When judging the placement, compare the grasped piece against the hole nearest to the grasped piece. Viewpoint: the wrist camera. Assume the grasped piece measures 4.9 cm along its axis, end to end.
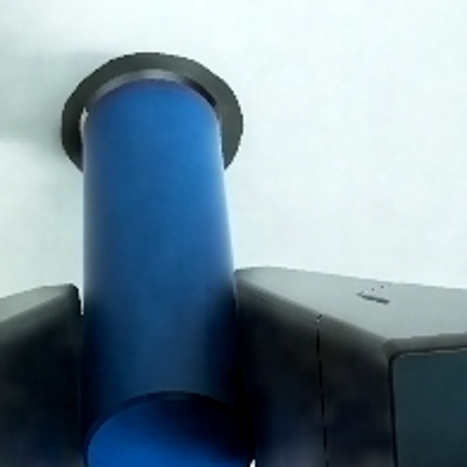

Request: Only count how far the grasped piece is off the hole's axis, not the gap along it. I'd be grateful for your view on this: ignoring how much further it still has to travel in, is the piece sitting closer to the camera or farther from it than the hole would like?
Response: closer

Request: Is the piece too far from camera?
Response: No

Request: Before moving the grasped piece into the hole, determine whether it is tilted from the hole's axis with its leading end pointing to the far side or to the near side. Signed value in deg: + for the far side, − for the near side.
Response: 0

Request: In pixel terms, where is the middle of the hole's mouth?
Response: [151, 128]

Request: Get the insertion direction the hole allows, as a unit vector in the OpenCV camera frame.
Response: [-0.03, -0.57, 0.82]

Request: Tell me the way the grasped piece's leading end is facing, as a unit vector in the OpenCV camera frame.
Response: [-0.04, -0.58, 0.82]

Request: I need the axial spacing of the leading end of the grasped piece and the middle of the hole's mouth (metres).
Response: 0.0030 m

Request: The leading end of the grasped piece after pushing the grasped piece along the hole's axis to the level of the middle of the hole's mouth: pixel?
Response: [150, 116]
